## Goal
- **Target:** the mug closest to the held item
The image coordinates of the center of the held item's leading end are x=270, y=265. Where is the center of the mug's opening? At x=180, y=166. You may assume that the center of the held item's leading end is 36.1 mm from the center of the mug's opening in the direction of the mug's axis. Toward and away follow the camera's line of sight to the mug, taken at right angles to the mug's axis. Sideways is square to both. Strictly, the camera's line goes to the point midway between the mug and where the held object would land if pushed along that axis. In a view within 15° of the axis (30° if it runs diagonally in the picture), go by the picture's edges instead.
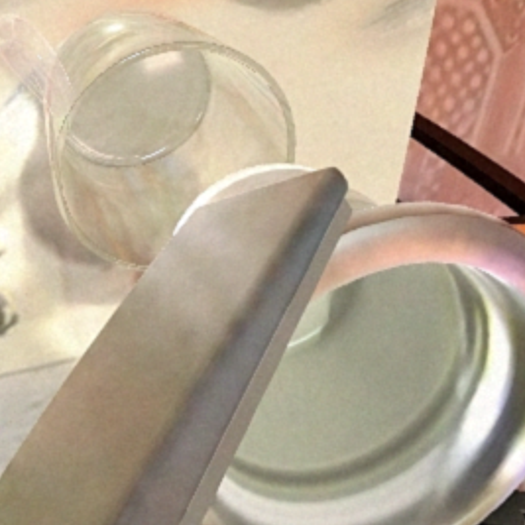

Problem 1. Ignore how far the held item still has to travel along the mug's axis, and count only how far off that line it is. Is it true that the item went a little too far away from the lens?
Yes

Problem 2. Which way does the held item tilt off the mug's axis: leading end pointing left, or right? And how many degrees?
right, 1°

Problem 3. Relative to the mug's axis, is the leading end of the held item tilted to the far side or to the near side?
far side

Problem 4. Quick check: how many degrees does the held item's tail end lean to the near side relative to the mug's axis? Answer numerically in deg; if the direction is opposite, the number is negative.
14
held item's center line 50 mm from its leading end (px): x=343, y=371
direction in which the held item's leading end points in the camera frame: [-0.31, -0.50, 0.81]
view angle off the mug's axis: 29°
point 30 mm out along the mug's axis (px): x=213, y=215
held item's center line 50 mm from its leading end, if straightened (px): x=369, y=403
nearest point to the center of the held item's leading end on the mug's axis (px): x=221, y=227
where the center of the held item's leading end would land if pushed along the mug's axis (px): x=223, y=201
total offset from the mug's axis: 19.3 mm
